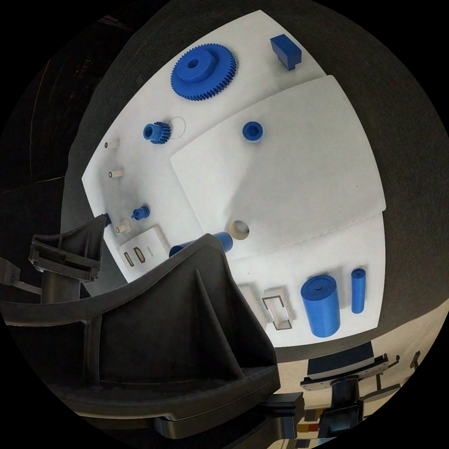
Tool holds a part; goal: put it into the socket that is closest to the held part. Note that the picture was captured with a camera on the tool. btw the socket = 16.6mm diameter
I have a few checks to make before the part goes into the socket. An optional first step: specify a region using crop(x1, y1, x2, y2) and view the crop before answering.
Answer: crop(180, 200, 280, 300)
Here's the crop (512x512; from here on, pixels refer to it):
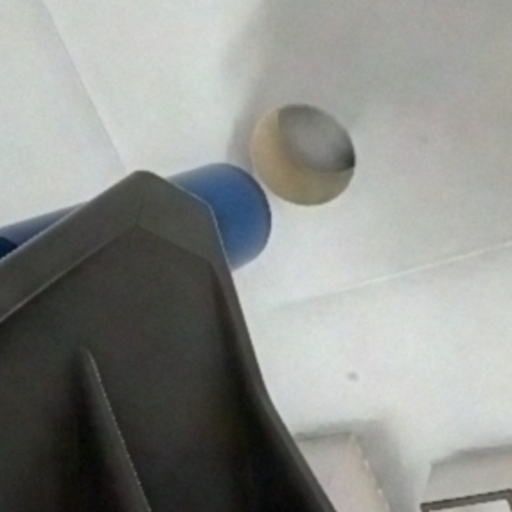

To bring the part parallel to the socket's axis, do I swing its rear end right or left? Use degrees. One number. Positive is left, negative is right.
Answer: -7

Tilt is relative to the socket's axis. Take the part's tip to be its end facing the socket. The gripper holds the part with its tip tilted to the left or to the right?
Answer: The tip is tilted to the right.

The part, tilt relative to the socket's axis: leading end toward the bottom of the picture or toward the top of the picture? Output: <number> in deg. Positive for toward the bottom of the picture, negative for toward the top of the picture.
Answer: 12

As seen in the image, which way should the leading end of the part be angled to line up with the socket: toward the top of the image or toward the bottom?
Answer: top

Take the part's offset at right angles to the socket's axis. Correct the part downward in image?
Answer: No

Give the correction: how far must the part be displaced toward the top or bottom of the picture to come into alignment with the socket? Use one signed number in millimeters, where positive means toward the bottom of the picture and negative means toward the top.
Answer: -6 mm

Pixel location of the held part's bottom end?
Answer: (224, 215)

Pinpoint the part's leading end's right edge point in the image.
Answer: (273, 225)

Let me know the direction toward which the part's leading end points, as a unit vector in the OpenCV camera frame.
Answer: [0.47, -0.11, 0.88]

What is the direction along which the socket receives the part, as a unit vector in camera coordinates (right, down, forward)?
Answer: [0.36, -0.33, 0.87]

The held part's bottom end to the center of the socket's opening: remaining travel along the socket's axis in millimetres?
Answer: 12 mm

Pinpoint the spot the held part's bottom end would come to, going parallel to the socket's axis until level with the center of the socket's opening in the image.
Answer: (252, 183)
